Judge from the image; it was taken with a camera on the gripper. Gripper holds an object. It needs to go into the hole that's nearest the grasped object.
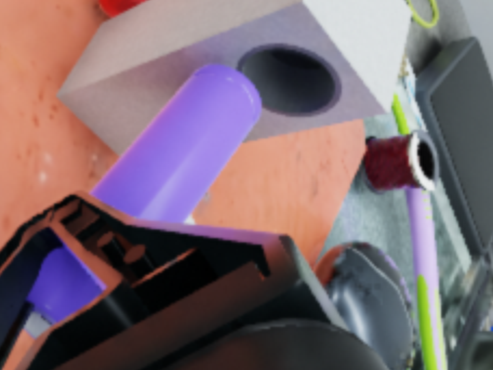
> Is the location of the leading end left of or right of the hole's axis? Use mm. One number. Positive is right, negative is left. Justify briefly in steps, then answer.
Leading end at (226, 94), hole at (287, 82)
Gap along the axis ≈ 4.3 mm
Pushed straight in, it lands at (232, 81)
Its miss has a component of 51.1 px left
Scale that way ≈ 4.5 px/mm
Offset = 51.1 / 4.5 = 11.4 mm
Answer: -11.4
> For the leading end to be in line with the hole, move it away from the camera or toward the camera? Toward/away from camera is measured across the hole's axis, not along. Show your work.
Leading end at (226, 94), hole at (287, 82)
Gap along the axis ≈ 4.3 mm
Pushed straight in, it lands at (232, 81)
Its miss has a component of 17.1 px away from the camera
Scale that way ≈ 2.92 px/mm
Offset = 17.1 / 2.92 = 5.9 mm
Answer: toward
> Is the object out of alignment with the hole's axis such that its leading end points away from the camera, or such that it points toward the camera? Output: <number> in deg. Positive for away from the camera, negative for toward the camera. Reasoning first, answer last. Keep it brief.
If it were straight, the object would be seen about 51° from end-on
It's seen about 47° from end-on
Its rear end leans 51 - 47 = 4° toward the camera, so its leading end points away from the camera
Answer: +4
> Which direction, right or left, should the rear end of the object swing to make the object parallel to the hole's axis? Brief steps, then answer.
Leading end at (226, 94)
50 mm back along its center line: (101, 253)
If it were straight, that would be at (144, 287)
The difference has a component of 51.2 px left
At about 5.43 px/mm, that's 51.2 / 5.43 = 9.4 mm
Its rear end leans asin(9.4 / 50) = 11° that way, so its leading end points right
Answer: right
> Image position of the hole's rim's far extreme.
(274, 109)
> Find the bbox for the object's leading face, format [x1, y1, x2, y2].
[192, 61, 263, 125]
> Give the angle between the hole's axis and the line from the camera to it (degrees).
48
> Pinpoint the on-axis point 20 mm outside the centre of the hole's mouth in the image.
(262, 151)
